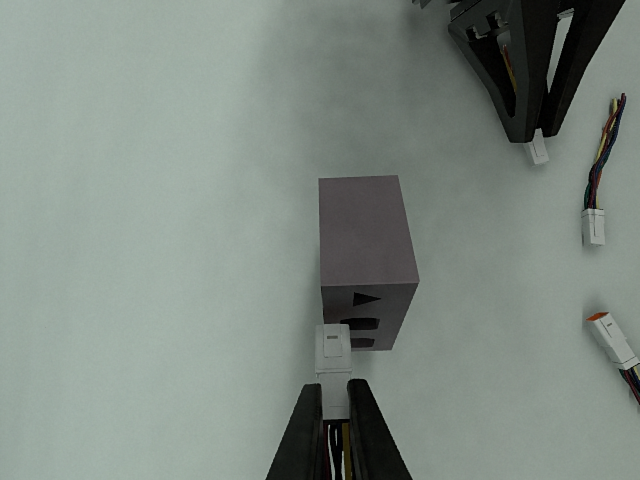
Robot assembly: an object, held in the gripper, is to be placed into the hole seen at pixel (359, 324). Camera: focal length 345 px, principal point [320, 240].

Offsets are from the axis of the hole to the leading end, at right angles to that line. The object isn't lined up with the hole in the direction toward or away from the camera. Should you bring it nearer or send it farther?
Farther

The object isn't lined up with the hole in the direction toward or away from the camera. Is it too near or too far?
Too near

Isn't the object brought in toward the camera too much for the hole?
Yes

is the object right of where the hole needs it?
no
